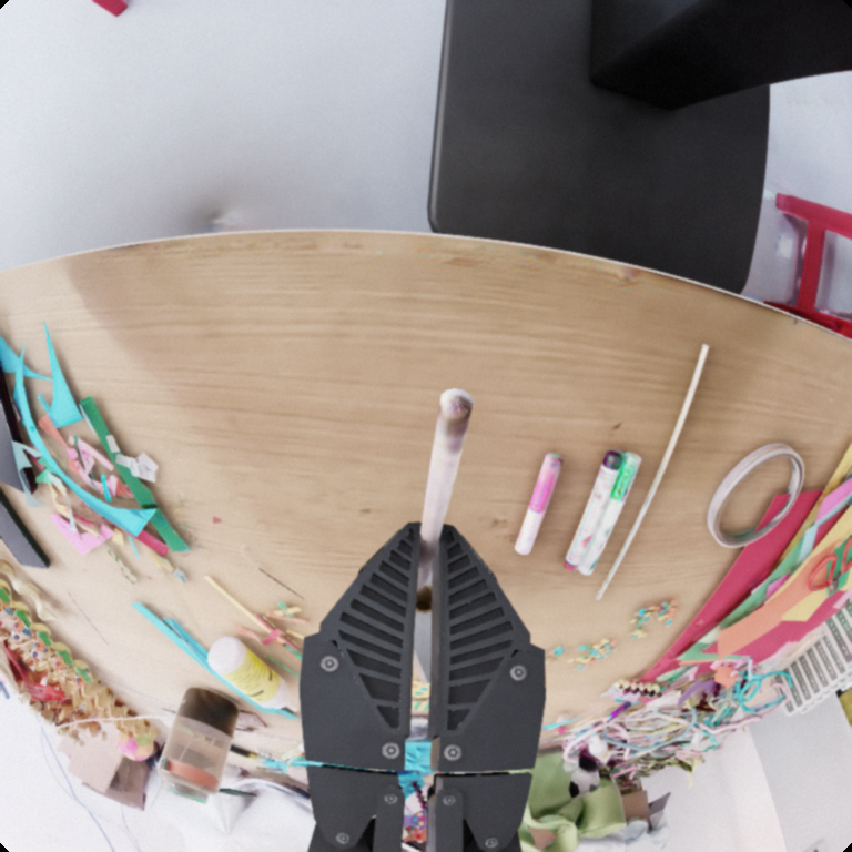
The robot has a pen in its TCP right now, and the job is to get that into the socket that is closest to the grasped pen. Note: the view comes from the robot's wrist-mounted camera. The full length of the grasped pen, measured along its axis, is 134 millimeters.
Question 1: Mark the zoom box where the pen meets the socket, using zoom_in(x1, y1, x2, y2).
zoom_in(360, 530, 480, 650)
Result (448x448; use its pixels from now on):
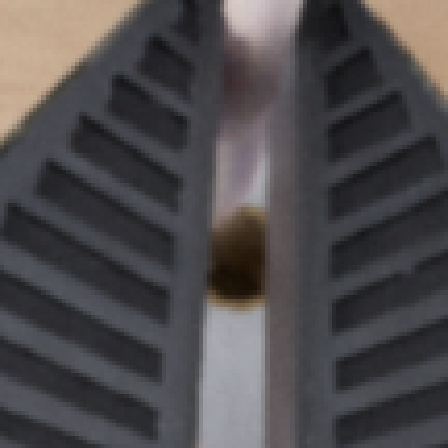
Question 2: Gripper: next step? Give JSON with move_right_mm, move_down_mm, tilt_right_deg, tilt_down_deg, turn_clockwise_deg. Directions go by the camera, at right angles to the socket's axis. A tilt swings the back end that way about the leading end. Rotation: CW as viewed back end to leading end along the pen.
{"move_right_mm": 3.0, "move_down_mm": 3.6, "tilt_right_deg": 0, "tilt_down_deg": 0, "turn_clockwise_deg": 0}
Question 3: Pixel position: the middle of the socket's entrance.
x=238, y=256
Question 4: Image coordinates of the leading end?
x=216, y=221
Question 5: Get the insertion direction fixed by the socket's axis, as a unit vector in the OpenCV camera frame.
[-0.07, 0.60, 0.80]
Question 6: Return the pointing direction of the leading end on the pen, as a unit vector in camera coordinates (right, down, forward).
[-0.07, 0.60, 0.80]
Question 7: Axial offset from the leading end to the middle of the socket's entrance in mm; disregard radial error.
Hard to tell when looking along the axis: probably 0 to 19 mm. A side view would help.
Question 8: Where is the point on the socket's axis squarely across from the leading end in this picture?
x=240, y=249
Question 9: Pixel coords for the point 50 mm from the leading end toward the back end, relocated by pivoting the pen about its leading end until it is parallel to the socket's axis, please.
x=242, y=96
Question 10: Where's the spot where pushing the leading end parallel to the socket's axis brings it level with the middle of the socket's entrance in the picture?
x=214, y=228
